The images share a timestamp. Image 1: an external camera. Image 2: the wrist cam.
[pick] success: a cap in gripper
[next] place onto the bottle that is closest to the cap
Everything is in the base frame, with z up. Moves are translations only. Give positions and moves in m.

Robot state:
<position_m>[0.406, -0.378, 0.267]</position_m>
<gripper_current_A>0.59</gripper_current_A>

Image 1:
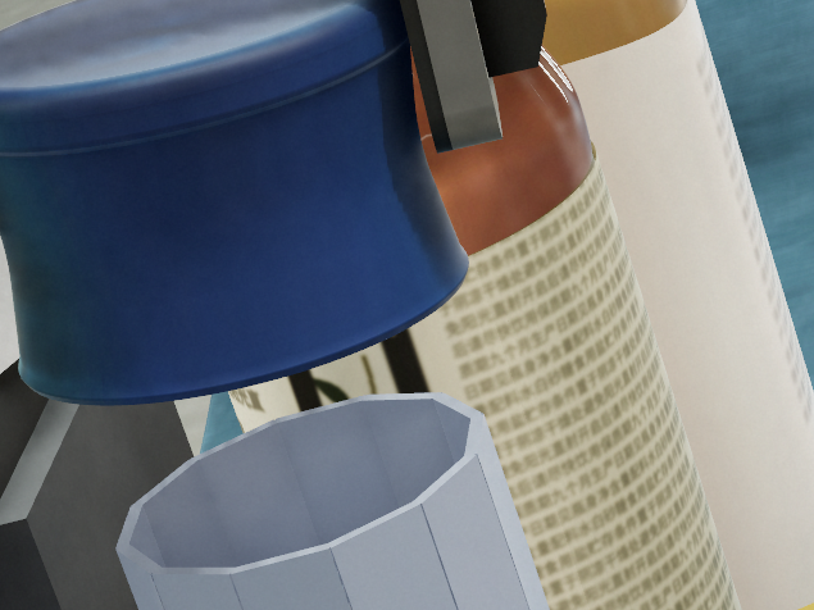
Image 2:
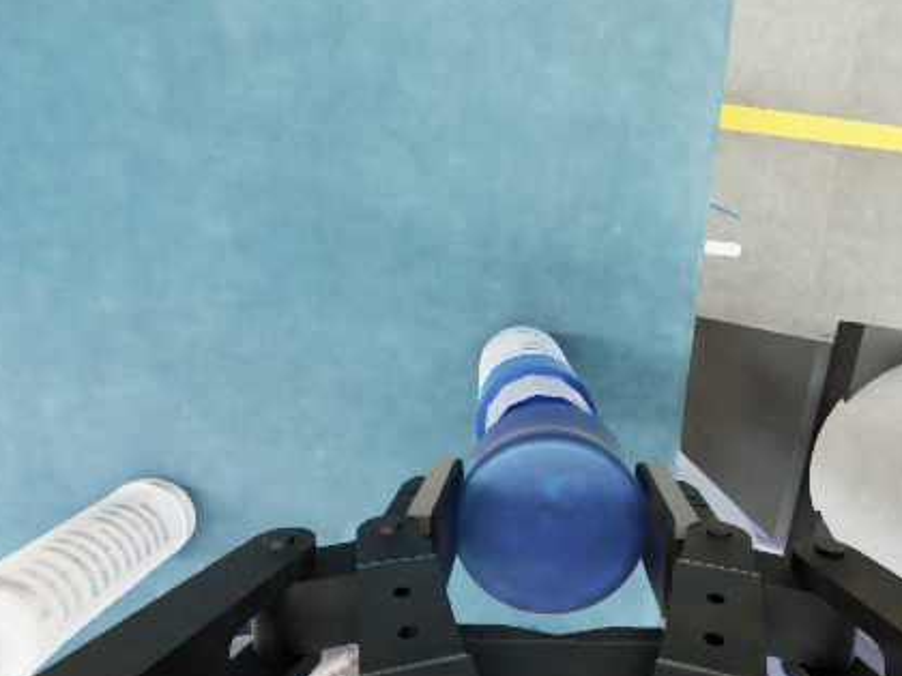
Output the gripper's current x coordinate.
0.406

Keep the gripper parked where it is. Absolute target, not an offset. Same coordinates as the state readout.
[0.406, -0.378, 0.267]
